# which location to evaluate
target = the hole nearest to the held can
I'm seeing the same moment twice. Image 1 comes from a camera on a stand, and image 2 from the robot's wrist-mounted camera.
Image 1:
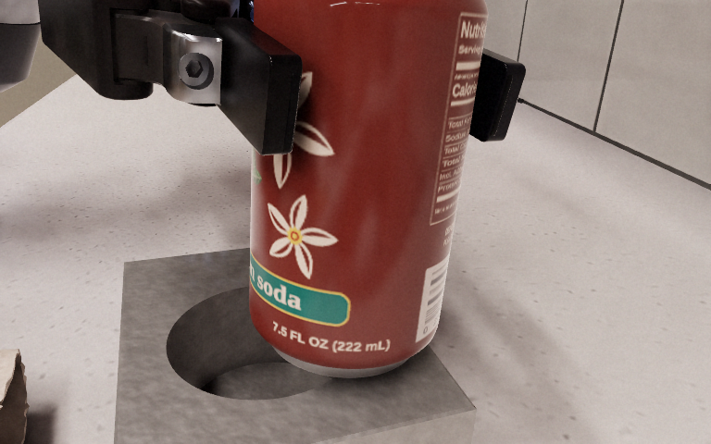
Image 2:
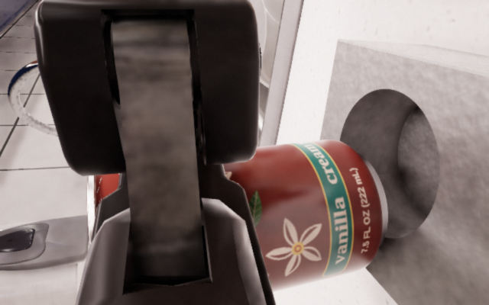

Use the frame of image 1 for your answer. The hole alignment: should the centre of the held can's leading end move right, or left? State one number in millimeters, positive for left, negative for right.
23.9
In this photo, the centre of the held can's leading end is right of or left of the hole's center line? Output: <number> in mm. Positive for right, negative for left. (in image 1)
23.9
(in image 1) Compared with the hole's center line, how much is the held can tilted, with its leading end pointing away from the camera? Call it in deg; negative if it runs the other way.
-2
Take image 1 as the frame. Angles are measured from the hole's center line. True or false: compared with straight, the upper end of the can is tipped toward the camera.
False
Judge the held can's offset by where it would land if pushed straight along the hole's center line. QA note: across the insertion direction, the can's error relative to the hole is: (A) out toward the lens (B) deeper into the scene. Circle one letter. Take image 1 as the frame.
A
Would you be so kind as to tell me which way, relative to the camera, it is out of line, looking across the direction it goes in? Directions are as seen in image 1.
Toward the camera
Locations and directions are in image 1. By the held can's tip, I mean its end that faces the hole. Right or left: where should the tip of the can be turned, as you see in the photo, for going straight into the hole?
right
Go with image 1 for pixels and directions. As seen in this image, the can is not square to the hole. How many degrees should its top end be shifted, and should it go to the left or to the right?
3 degrees, to the left
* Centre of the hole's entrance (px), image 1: (265, 333)
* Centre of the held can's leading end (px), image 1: (342, 332)
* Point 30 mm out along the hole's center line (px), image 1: (262, 247)
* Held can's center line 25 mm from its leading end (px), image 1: (348, 259)
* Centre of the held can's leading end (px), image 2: (352, 201)
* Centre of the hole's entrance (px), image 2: (379, 163)
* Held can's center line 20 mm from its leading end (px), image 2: (312, 208)
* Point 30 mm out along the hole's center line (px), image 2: (312, 167)
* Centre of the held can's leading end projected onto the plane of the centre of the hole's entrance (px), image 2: (356, 201)
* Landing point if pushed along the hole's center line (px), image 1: (342, 336)
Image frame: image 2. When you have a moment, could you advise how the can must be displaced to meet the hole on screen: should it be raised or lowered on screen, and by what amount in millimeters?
Raised, 15.1 mm
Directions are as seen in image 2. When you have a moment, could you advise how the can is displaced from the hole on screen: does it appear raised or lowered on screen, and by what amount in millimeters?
Lowered, 15.1 mm
